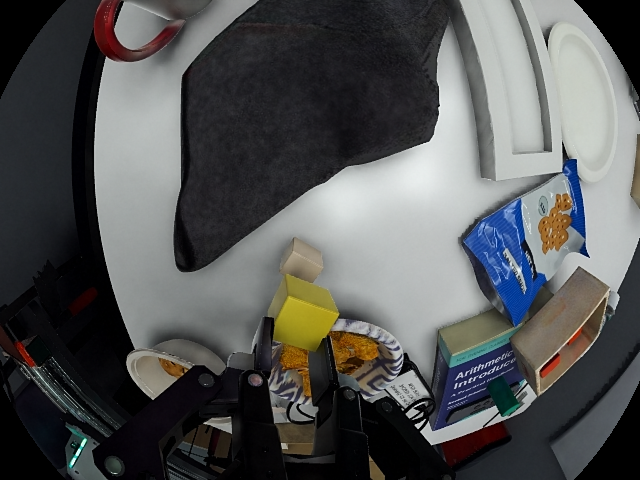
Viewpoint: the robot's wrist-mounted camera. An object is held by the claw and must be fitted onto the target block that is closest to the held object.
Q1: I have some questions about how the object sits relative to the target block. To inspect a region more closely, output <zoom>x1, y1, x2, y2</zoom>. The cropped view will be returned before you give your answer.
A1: <zoom>250, 210, 380, 340</zoom>
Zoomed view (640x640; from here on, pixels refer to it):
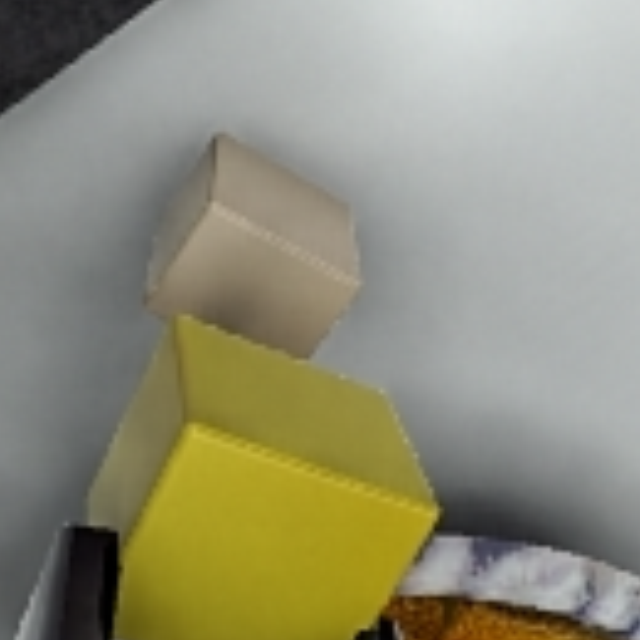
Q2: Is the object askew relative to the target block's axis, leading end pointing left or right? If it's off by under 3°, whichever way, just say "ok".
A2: Left
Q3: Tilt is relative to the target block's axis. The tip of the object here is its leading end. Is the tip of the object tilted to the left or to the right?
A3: The tip is tilted to the left.
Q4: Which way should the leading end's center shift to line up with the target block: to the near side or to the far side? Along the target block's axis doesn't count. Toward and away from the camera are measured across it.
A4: Near side
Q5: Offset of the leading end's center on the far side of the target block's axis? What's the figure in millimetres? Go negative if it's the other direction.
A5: 2.2
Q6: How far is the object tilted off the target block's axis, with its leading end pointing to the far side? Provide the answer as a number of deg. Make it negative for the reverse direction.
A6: 7
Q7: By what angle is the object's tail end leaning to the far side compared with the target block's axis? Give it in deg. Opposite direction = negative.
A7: -7
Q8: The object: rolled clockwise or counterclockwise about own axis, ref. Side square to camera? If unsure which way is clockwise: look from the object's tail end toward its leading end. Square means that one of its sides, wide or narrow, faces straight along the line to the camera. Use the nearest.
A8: Clockwise
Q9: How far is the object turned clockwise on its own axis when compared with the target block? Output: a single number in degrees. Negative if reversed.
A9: -6
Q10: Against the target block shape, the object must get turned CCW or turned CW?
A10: CW
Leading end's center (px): x=235, y=446
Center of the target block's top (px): x=250, y=299
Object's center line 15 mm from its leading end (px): x=243, y=509
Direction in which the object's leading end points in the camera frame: [-0.14, -0.26, 0.95]
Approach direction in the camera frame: [-0.02, -0.38, 0.93]
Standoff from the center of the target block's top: 34.6 mm
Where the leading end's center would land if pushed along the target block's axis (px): x=248, y=311
